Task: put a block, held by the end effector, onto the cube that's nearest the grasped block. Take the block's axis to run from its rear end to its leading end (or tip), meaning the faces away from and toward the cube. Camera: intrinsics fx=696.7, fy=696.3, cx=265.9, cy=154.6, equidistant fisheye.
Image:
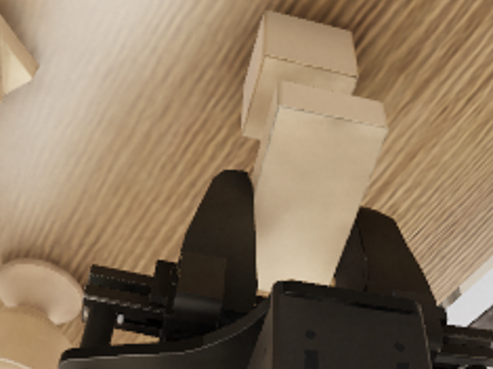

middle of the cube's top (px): (298, 107)
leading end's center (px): (301, 183)
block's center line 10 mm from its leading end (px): (302, 205)
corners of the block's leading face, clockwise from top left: (277, 78), (383, 101), (321, 270), (230, 254)
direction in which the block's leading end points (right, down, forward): [0.01, -0.54, 0.84]
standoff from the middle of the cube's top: 24 mm
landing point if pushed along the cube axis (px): (300, 134)
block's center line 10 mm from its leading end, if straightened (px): (302, 207)
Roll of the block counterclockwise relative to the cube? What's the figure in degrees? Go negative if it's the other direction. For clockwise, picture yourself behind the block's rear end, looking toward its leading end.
1
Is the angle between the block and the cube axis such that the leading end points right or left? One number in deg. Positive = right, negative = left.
-1
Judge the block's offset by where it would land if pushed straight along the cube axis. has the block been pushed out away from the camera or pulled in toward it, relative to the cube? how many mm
pushed out away from the camera, 10 mm
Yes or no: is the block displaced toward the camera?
No
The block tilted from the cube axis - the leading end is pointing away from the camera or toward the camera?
away
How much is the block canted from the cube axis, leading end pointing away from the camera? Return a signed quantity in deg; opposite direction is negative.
5
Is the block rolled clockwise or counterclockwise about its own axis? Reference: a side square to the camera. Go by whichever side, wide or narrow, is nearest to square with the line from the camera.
clockwise
